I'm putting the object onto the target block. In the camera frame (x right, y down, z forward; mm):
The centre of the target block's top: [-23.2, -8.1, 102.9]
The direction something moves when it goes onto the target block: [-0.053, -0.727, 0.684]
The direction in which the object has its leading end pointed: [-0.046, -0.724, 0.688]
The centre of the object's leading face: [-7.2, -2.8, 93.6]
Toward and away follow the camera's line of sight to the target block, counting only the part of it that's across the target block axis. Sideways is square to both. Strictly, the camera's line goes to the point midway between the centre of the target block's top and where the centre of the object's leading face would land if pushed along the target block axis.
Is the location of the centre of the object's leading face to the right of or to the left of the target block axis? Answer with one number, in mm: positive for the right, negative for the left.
14.7
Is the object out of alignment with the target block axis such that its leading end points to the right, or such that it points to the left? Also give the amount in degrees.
0 degrees
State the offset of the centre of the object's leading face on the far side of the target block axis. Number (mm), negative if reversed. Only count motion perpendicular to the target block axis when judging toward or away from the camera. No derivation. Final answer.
-5.7
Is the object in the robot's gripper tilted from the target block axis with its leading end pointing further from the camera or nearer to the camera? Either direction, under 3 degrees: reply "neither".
neither
